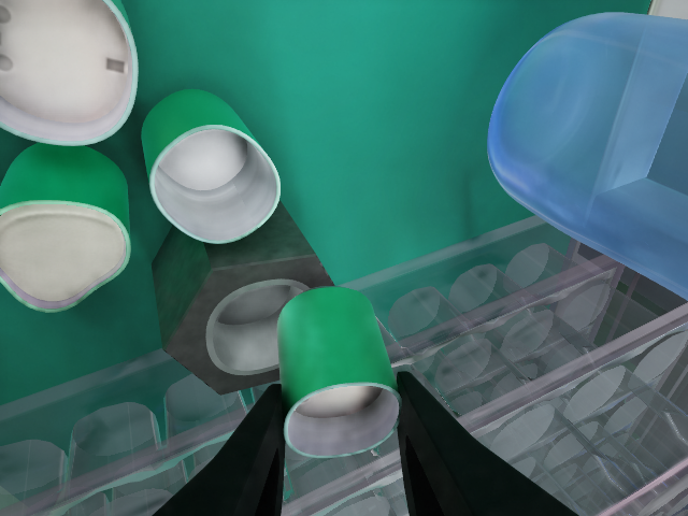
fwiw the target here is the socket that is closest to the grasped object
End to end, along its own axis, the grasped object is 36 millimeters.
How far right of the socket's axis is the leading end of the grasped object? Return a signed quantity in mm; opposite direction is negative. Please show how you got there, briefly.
Leading end at (323, 316), socket at (265, 329)
Gap along the axis ≈ 2.9 mm
Pushed straight in, it lands at (320, 309)
Its miss has a component of 58.1 px right
Scale that way ≈ 3.4 px/mm
Offset = 58.1 / 3.4 = 17.1 mm
=> 17.1
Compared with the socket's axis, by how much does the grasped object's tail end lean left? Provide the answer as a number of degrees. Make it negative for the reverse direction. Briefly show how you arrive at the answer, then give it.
Leading end at (323, 316)
30 mm back along its center line: (340, 403)
If it were straight, that would be at (368, 393)
The difference has a component of 29.7 px left
At about 4.09 px/mm, that's 29.7 / 4.09 = 7.3 mm
Its tail end leans asin(7.3 / 30) = 14° that way, so its leading end points right
=> 14
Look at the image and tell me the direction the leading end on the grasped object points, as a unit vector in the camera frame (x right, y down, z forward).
[-0.17, -0.61, 0.77]
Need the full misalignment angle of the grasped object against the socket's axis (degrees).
14
